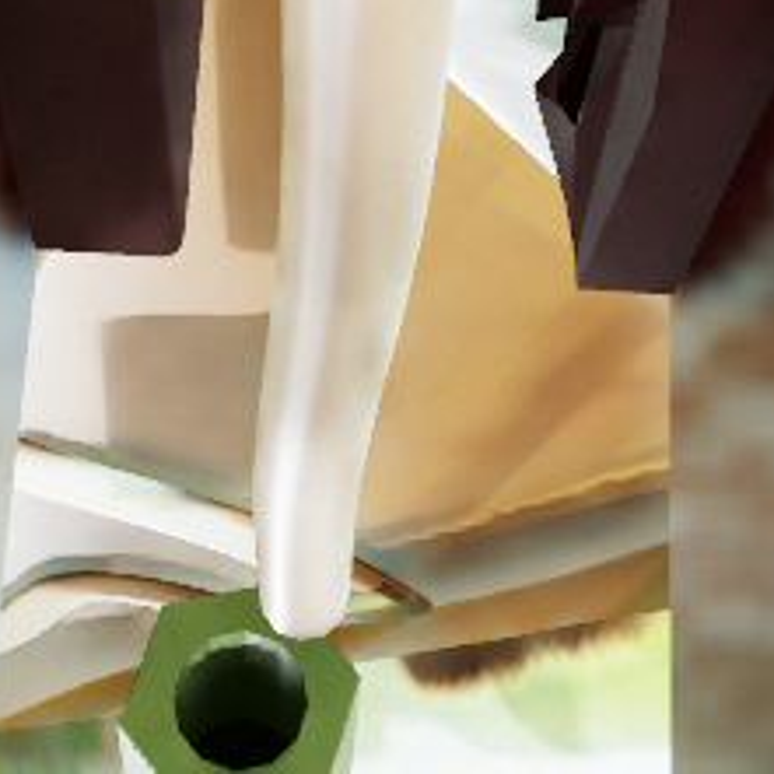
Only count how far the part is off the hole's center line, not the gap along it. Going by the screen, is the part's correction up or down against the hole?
The correction is down on the screen.
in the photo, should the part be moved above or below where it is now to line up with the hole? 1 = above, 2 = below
2
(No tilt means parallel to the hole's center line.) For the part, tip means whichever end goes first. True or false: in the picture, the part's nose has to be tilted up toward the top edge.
False
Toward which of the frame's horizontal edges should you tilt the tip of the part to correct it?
Toward the bottom edge
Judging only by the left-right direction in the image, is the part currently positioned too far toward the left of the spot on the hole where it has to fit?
No
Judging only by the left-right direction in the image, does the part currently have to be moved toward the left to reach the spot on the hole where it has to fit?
Yes
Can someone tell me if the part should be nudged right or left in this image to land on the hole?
It should be nudged left.
